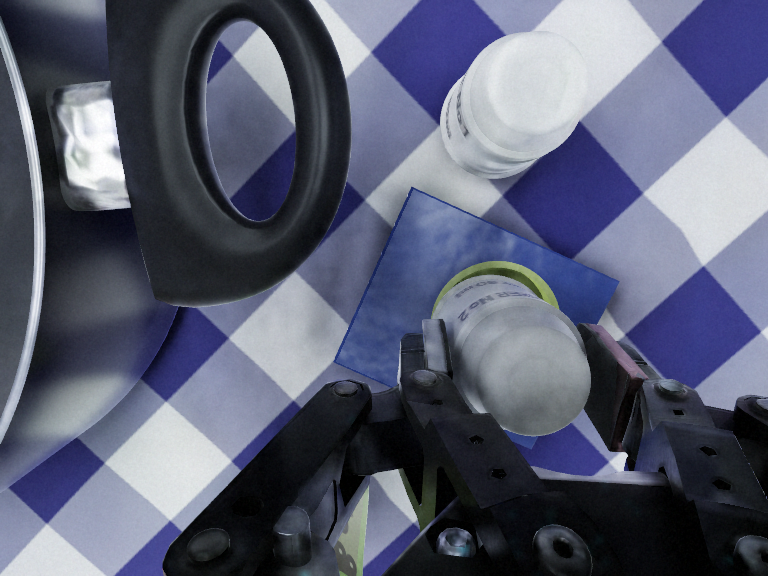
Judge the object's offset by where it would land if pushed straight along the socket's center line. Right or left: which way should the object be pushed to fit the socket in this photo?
It should be pushed to the right.
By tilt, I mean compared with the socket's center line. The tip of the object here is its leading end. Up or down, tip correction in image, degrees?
Up 3.4°
